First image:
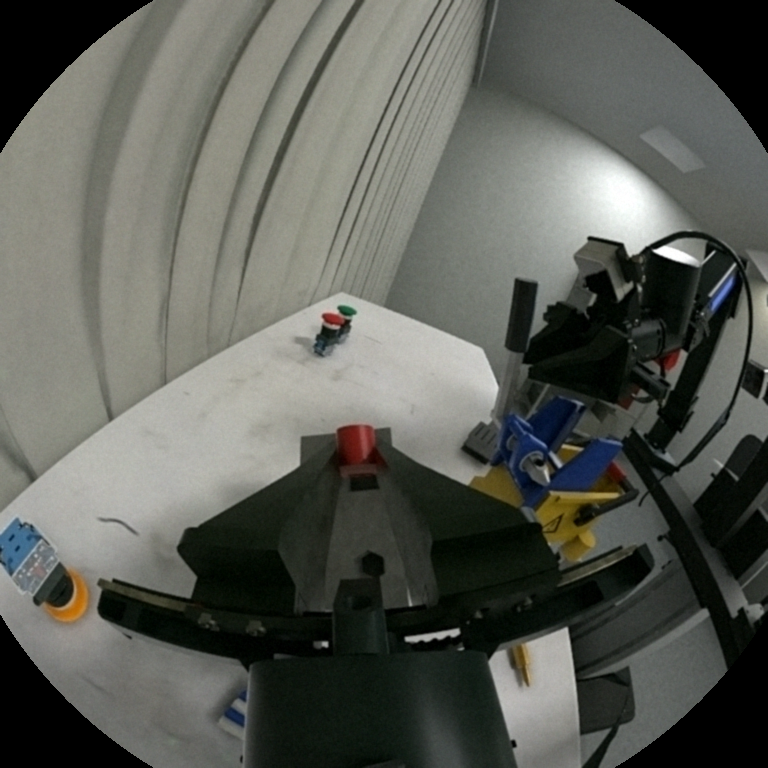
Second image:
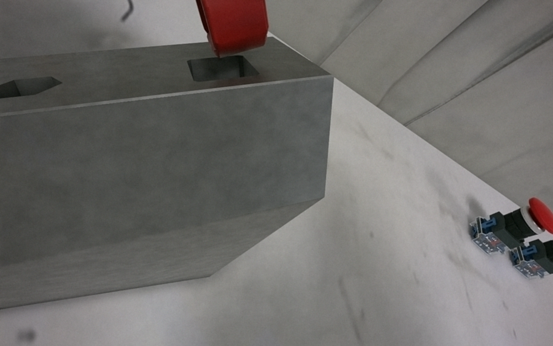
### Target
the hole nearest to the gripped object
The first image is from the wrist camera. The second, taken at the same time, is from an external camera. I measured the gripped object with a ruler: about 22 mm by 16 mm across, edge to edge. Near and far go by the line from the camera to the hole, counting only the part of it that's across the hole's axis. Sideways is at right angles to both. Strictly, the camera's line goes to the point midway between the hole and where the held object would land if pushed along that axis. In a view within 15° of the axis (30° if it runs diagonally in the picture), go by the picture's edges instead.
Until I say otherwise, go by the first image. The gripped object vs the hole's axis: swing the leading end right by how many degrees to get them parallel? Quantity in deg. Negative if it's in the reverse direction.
2
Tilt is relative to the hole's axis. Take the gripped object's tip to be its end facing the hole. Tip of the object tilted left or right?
Left
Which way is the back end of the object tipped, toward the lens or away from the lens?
Toward the lens
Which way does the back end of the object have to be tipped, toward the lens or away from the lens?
Away from the lens
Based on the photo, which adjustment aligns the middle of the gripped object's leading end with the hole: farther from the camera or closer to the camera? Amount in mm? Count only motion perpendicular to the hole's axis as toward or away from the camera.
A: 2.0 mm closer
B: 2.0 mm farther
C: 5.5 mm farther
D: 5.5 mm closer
D
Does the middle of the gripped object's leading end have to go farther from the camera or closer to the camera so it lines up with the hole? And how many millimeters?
Closer, 5.5 mm
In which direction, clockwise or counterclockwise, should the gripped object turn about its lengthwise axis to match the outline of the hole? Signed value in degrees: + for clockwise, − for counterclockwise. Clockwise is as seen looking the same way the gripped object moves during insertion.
0
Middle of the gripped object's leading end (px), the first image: [359, 462]
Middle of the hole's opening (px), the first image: [362, 475]
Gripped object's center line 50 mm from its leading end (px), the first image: [356, 447]
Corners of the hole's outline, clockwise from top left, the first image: [341, 461], [382, 457], [384, 488], [342, 492]
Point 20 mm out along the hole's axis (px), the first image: [356, 465]
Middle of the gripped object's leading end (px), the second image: [238, 46]
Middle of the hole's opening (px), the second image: [220, 66]
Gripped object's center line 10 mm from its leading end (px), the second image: [230, 12]
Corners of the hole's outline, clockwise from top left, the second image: [186, 59], [242, 54], [261, 75], [194, 82]
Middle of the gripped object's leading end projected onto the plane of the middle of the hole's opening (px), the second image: [239, 64]
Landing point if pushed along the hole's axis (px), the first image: [361, 465]
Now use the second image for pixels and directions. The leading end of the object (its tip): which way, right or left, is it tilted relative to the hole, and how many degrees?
Right, 9°
